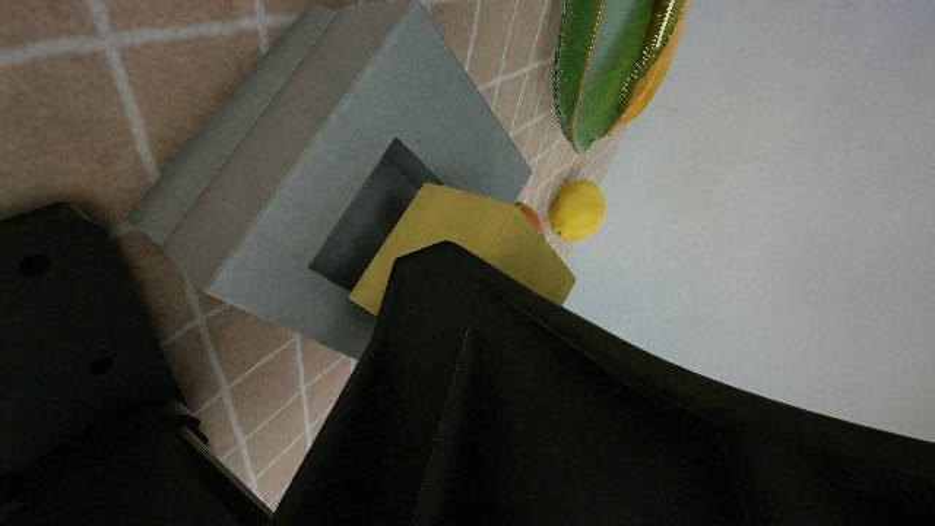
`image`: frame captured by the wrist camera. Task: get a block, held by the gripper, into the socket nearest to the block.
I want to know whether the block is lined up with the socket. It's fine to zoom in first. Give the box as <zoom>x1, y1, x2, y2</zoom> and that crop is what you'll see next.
<zoom>140, 10, 570, 440</zoom>
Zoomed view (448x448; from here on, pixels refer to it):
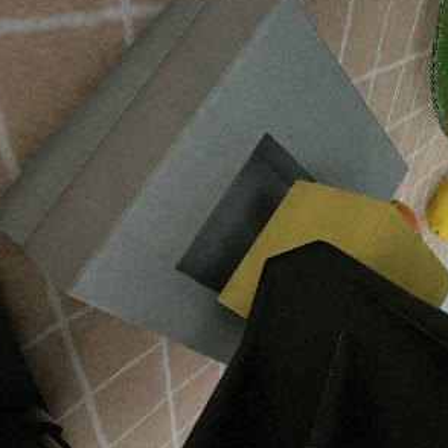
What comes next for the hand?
Shift the block 4.8 mm up in the image and 7.4 mm towards the camera. Then push it straight in.
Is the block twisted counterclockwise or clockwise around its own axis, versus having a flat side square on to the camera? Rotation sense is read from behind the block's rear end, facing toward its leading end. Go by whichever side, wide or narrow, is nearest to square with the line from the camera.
Clockwise
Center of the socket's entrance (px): x=275, y=239
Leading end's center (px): x=299, y=268
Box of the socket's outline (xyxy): [173, 128, 350, 331]
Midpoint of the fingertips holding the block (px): x=327, y=273
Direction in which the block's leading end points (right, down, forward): [-0.69, -0.27, 0.67]
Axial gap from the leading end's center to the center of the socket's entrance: 5.2 mm
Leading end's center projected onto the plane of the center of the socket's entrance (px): x=287, y=263
